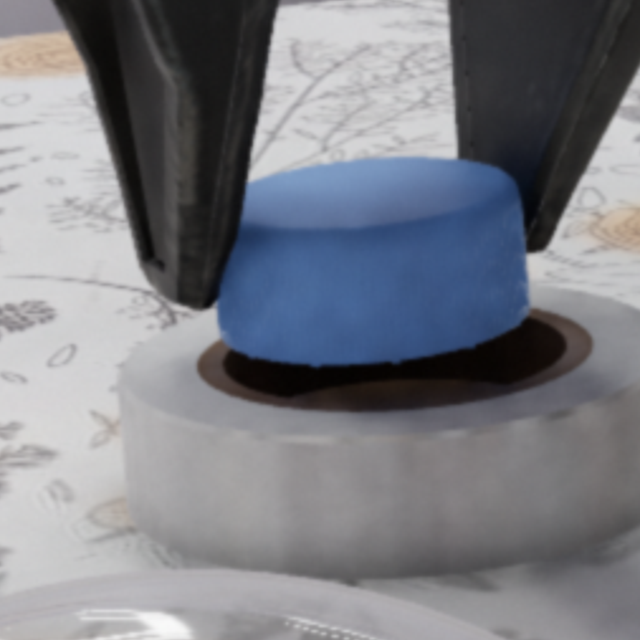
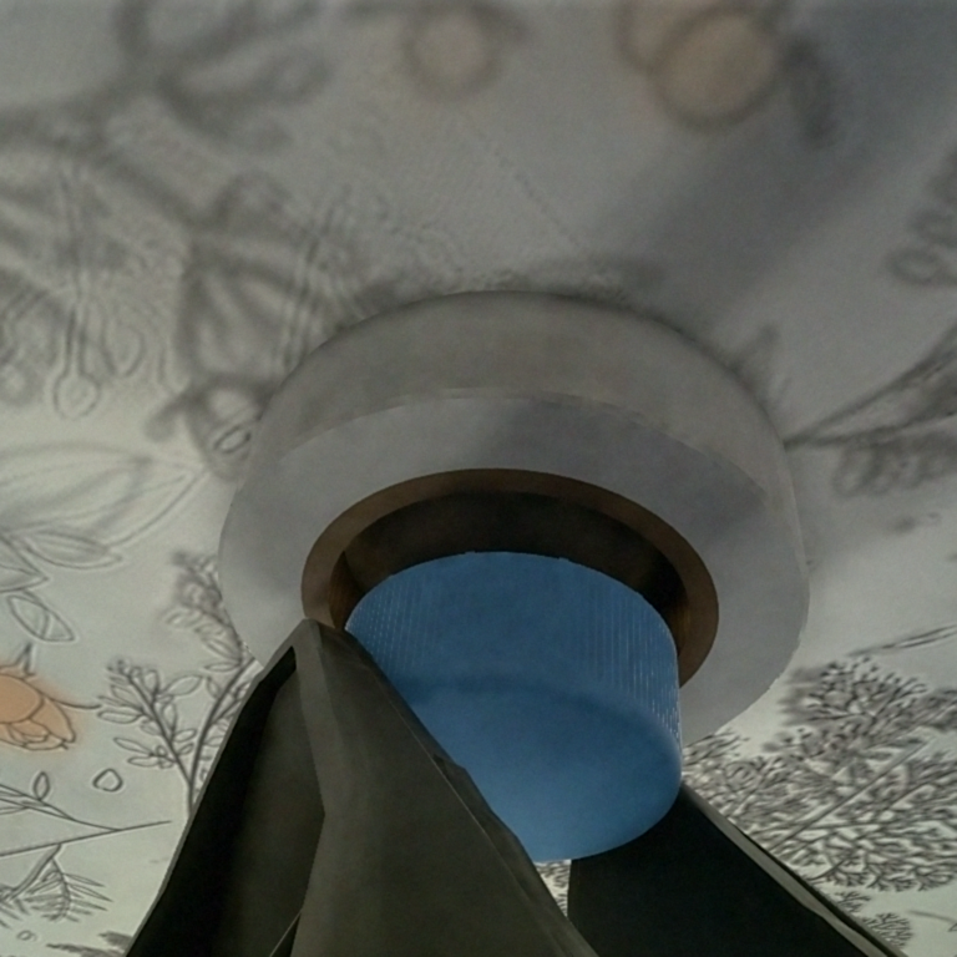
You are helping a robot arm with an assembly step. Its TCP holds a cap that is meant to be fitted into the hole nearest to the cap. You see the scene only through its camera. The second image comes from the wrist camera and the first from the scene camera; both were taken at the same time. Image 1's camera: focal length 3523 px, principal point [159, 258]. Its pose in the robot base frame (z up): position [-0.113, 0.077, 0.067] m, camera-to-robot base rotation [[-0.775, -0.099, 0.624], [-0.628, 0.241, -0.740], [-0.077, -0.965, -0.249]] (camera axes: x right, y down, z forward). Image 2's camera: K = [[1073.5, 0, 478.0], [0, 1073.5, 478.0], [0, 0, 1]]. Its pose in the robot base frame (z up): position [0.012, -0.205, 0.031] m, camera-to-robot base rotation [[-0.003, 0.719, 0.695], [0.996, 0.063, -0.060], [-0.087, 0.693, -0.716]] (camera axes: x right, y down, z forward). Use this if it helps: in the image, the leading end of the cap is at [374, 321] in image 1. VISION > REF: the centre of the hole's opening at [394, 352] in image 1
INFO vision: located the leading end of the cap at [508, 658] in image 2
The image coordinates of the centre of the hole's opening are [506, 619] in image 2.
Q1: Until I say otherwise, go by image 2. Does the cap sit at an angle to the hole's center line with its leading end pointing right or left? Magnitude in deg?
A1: left, 1°
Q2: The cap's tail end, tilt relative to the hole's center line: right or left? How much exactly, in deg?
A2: right, 1°
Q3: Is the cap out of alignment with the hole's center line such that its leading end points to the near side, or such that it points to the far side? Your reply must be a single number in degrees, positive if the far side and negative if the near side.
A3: -1
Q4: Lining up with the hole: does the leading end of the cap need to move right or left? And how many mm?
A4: left, 0.5 mm
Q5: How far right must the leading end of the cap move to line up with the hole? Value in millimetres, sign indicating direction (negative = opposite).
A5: -0.5
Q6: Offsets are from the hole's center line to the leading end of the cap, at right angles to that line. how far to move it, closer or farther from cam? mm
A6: closer, 1.9 mm
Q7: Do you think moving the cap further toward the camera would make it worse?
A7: No
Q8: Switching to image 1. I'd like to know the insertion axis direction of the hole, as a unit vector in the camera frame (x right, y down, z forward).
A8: [0.08, 0.97, 0.25]
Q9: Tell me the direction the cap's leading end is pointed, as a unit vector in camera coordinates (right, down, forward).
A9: [0.10, 0.96, 0.25]
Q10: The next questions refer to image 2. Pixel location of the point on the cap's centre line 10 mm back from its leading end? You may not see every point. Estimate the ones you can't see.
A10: [503, 748]
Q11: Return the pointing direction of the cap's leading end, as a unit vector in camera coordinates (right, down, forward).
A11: [0.07, -0.71, 0.70]
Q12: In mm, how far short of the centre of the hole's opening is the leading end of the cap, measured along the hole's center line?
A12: 3.3 mm
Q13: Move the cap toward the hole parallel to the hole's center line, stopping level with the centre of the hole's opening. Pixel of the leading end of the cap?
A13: [510, 631]
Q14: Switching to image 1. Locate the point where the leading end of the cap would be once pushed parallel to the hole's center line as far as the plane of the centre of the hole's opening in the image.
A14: [376, 351]
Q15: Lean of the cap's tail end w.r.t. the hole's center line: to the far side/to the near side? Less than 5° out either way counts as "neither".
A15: neither
